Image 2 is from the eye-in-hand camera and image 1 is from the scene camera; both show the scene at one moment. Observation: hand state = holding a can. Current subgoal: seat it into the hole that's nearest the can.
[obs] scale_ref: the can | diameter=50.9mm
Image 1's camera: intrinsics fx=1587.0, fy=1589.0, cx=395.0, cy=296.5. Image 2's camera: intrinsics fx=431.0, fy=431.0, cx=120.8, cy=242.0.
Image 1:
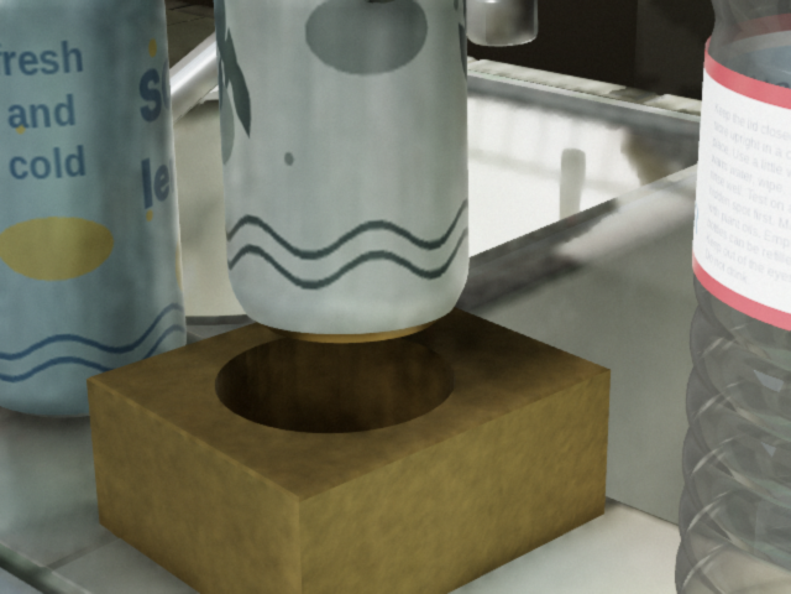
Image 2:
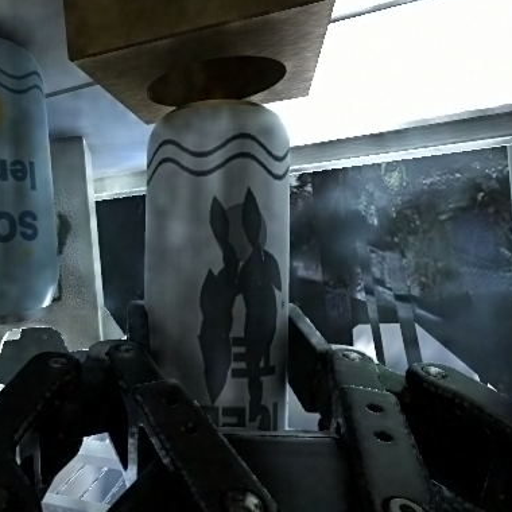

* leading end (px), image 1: (350, 317)
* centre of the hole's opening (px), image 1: (335, 379)
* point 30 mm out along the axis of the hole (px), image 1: (331, 247)
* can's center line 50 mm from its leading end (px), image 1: (343, 83)
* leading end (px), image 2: (216, 117)
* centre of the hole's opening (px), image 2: (213, 85)
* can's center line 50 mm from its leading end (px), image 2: (214, 252)
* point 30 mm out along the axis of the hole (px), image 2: (220, 164)
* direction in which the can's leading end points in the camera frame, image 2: [0.02, -1.00, 0.03]
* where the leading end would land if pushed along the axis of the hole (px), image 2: (213, 81)
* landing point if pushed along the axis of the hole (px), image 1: (351, 373)
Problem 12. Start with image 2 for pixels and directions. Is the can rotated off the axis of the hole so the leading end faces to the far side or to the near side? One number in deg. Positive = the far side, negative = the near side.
3.3
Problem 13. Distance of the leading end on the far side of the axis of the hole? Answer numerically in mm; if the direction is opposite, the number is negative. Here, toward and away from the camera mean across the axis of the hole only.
-4.3
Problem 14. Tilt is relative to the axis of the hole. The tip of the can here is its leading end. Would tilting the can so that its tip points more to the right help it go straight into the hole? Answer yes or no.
no
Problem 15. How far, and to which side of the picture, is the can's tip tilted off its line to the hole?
5.6° to the right
